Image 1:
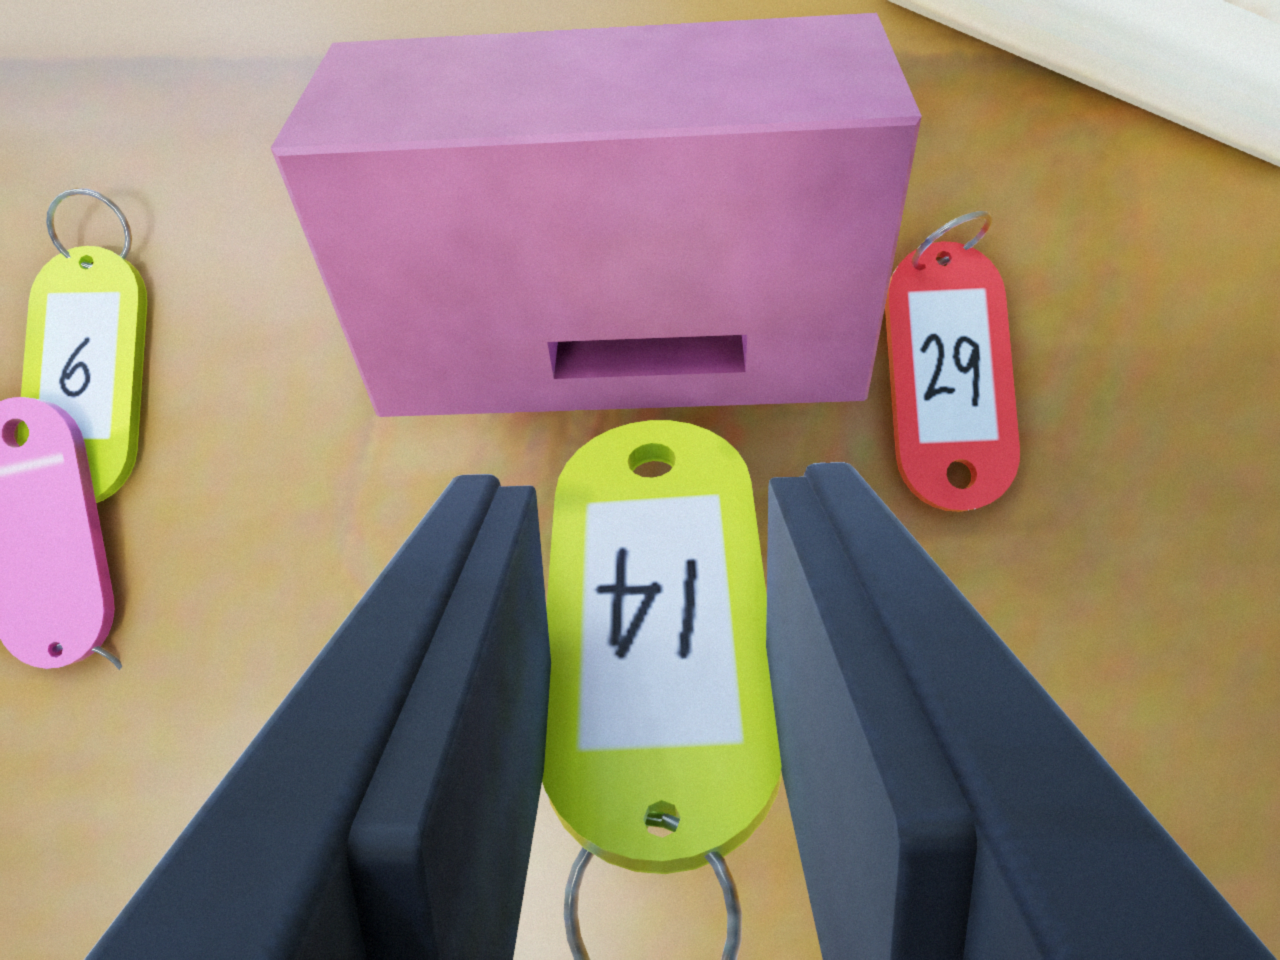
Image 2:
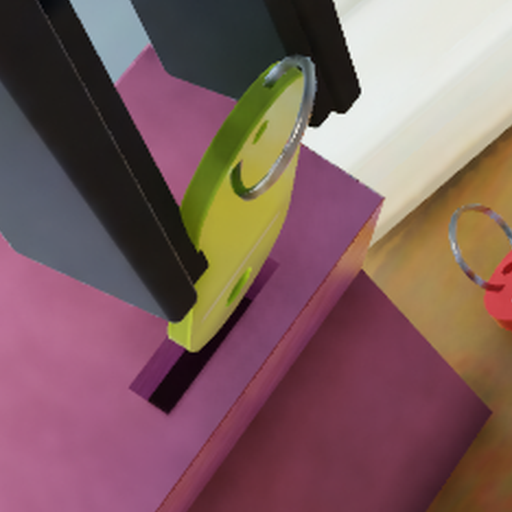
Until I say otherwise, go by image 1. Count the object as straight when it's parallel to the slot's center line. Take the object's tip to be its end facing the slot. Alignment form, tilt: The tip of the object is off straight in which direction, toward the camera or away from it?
The tip is off straight by 2° away from the camera.

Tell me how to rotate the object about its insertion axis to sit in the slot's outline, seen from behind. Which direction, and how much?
Clockwise, 2 degrees

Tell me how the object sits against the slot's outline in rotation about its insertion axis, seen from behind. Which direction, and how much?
Counterclockwise, 2 degrees

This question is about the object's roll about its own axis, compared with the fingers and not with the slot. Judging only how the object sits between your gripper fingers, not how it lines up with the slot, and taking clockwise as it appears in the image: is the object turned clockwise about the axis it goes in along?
No

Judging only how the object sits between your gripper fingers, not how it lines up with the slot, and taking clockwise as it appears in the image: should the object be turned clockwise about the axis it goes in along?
Yes

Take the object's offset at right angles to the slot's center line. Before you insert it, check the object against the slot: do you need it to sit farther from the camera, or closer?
Closer

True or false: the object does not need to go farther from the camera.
True

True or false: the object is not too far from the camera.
False
